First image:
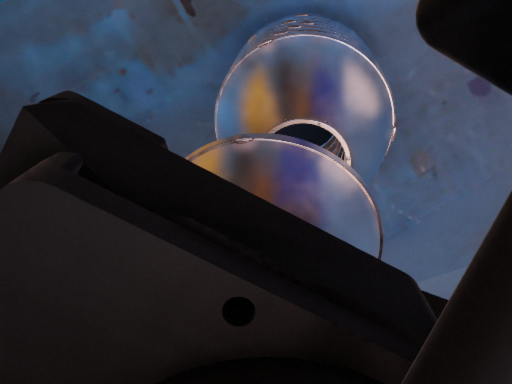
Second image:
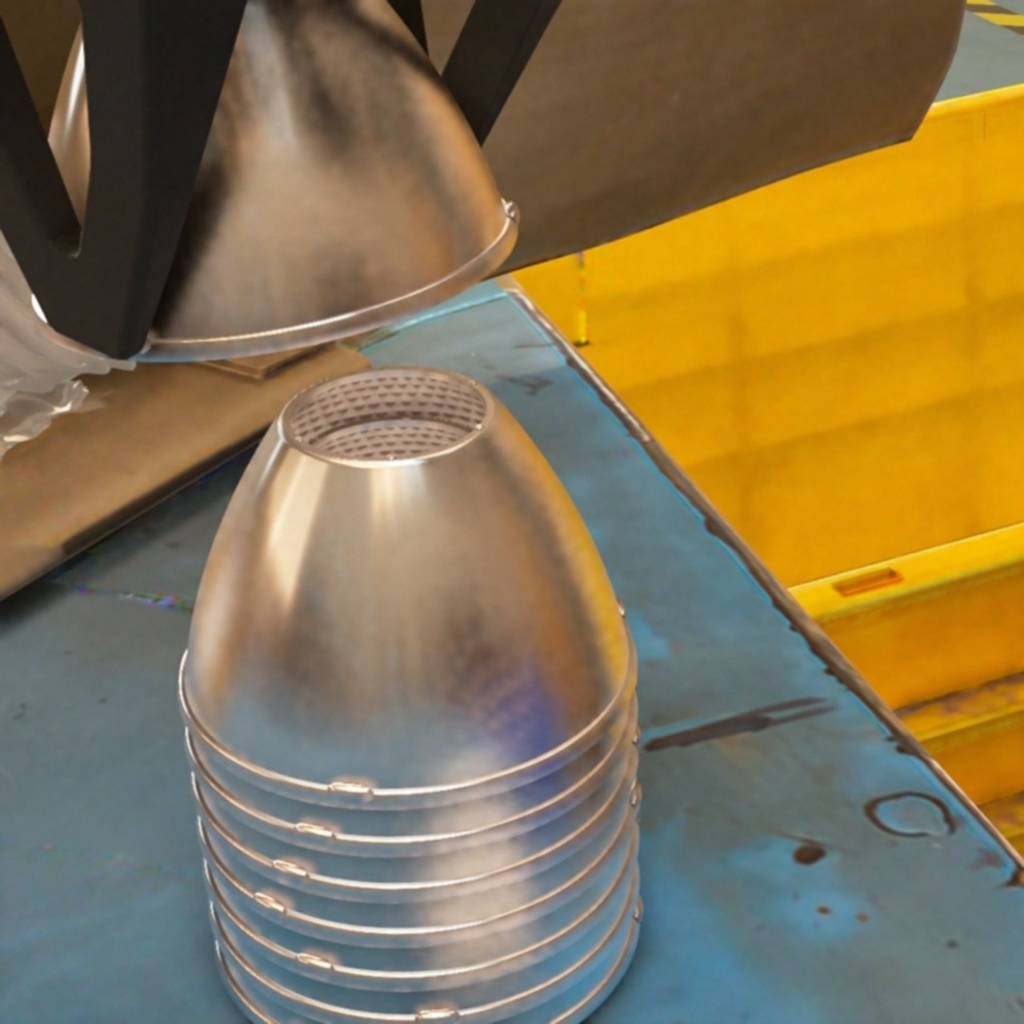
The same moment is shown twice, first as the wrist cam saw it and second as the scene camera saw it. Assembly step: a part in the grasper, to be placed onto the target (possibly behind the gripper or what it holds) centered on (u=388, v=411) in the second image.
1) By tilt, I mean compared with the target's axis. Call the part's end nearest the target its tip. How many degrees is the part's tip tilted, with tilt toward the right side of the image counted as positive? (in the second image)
5°
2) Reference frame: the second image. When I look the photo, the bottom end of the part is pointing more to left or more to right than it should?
right
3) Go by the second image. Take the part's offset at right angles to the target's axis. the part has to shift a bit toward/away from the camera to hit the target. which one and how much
toward, 14.0 mm
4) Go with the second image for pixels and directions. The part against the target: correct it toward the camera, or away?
toward the camera
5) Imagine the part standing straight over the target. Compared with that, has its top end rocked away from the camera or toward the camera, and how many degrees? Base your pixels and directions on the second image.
Away from the camera, 4 degrees.
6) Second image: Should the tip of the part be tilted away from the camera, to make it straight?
Yes
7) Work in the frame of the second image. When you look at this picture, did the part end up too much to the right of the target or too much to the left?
left
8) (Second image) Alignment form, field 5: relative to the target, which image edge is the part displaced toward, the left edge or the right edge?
Left edge
